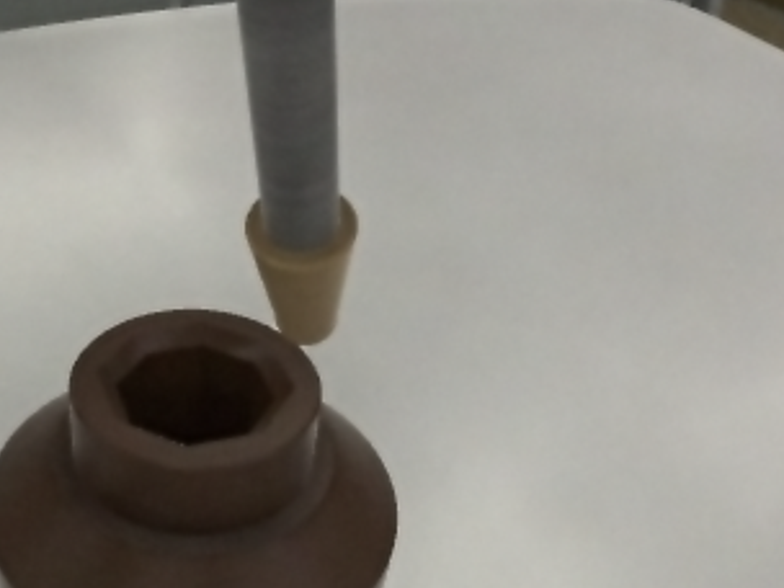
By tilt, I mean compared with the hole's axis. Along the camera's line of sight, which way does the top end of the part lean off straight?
Toward the camera
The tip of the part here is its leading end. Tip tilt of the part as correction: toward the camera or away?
As correction, the tip should be tilted 22.8° toward the camera.
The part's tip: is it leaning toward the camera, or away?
away
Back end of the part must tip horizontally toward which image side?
Right
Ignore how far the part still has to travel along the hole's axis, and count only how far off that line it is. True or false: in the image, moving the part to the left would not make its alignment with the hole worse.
True
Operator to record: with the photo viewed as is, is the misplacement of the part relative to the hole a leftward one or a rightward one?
Rightward
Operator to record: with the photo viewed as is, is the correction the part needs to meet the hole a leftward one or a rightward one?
Leftward
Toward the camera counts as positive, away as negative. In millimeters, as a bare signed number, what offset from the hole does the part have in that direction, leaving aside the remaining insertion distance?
4.5
